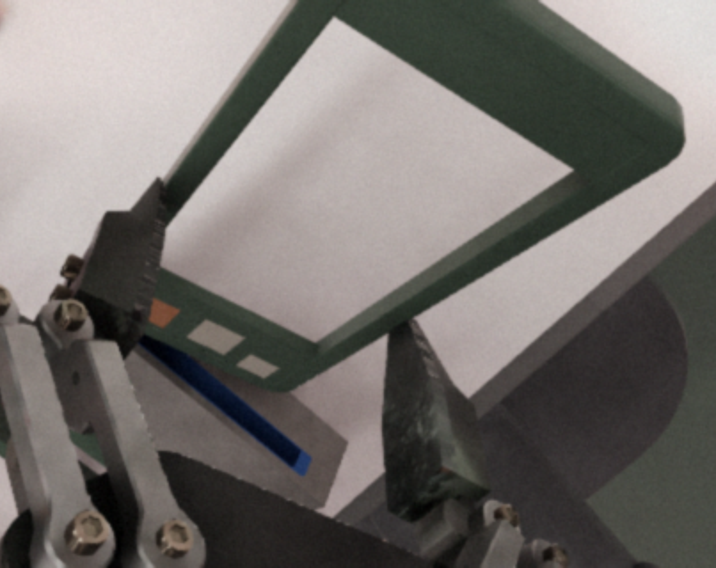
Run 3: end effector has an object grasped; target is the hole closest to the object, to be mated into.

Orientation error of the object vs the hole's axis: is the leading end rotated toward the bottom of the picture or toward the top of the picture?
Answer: down

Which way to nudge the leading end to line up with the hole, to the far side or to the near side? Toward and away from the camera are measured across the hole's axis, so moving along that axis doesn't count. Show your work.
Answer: Leading end at (187, 344), hole at (217, 393)
Gap along the axis ≈ 5.0 mm
Pushed straight in, it lands at (179, 349)
Its miss has a component of 11.4 px to the near side
Scale that way ≈ 2.35 px/mm
Offset = 11.4 / 2.35 = 4.9 mm
Answer: far side

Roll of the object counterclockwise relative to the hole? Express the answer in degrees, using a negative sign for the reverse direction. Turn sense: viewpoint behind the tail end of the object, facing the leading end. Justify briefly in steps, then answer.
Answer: Across its leading end, its midline runs from (93, 301) to (274, 385)
Matched to the hole, that would run from (103, 284) to (268, 402)
So it's rolled about 12° counterclockwise
Answer: +12

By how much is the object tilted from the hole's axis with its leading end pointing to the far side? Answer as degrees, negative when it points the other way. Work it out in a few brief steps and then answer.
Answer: If it were straight, the object would be seen about 37° from end-on
It's seen about 30° from end-on
Its tail end leans 37 - 30 = 7° to the near side, so its leading end points to the far side
Answer: +7

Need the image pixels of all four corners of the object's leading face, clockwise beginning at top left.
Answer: (97, 292), (277, 376), (272, 394), (89, 310)

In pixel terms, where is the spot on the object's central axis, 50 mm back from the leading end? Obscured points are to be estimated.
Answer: (253, 286)

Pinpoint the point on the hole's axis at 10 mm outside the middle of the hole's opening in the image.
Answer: (233, 385)

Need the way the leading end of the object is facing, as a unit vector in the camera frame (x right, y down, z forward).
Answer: [-0.47, 0.40, 0.79]

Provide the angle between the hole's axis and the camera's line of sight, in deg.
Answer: 38 degrees

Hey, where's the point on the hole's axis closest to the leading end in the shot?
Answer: (225, 389)

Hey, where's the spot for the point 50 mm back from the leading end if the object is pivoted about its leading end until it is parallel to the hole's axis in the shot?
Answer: (276, 290)
